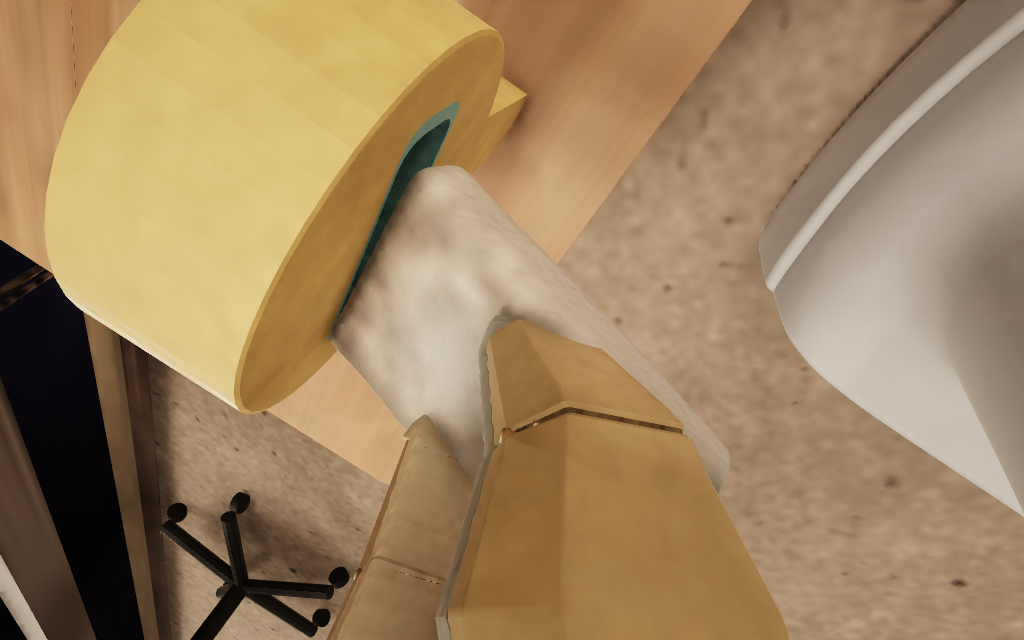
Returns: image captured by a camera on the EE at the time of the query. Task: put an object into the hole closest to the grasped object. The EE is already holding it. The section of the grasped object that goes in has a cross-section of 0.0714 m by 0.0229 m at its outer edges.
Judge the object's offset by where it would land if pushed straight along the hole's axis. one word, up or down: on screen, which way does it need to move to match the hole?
up
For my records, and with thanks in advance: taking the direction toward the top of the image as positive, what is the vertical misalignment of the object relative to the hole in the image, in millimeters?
-5 mm
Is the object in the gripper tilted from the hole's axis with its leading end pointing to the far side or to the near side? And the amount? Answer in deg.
15.4 degrees to the far side
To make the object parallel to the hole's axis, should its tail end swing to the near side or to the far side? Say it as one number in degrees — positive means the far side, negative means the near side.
15.4
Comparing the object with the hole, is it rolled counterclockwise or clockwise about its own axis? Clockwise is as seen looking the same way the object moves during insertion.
clockwise
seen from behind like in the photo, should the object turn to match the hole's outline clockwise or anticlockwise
anticlockwise
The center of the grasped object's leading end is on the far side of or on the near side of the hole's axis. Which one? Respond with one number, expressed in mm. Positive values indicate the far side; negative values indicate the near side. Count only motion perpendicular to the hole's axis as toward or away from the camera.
-1
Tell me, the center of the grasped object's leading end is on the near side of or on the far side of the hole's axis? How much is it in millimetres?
1 mm to the near side
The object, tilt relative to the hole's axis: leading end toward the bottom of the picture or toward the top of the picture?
up
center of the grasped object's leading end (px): [384, 253]
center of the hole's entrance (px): [387, 234]
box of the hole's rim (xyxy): [328, 112, 456, 337]
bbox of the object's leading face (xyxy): [330, 162, 445, 329]
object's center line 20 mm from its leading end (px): [427, 300]
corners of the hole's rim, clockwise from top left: [408, 145], [456, 112], [373, 292], [328, 337]
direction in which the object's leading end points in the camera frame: [-0.67, -0.71, 0.21]
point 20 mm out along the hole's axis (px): [442, 271]
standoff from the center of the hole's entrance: 3 mm
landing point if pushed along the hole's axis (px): [377, 248]
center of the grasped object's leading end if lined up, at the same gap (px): [395, 239]
